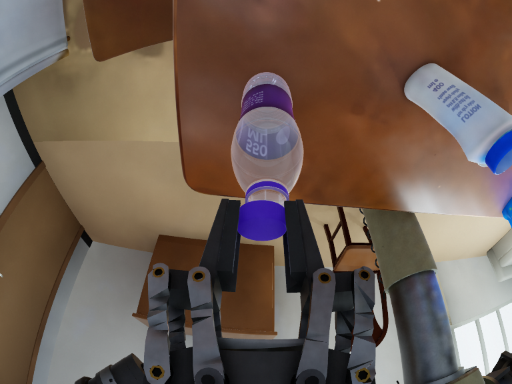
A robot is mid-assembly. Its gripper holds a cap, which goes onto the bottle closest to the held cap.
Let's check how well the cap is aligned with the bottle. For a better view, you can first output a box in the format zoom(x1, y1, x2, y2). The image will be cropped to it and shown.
zoom(200, 160, 300, 260)
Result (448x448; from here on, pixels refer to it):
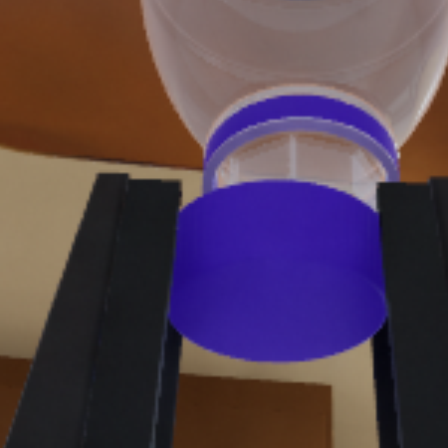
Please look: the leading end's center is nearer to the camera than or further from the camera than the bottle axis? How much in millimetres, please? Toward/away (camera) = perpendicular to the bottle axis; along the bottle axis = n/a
3.6 mm nearer
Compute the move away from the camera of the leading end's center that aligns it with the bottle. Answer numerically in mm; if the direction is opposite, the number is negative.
3.6
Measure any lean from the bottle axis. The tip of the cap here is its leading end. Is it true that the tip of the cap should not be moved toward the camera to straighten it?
Yes
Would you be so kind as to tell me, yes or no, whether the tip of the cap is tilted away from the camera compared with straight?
No
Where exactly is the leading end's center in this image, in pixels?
(277, 245)
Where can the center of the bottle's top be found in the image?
(300, 236)
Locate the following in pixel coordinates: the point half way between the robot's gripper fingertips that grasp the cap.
(278, 241)
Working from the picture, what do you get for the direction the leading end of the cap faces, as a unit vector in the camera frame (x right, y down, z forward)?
[0.02, -0.78, 0.62]
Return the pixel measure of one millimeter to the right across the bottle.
6.6
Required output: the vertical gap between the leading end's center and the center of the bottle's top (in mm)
4.7
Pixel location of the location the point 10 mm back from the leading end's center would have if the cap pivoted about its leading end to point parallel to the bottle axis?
(276, 300)
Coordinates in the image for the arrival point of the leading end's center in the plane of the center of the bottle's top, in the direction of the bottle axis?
(278, 220)
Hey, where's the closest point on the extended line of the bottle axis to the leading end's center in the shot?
(300, 260)
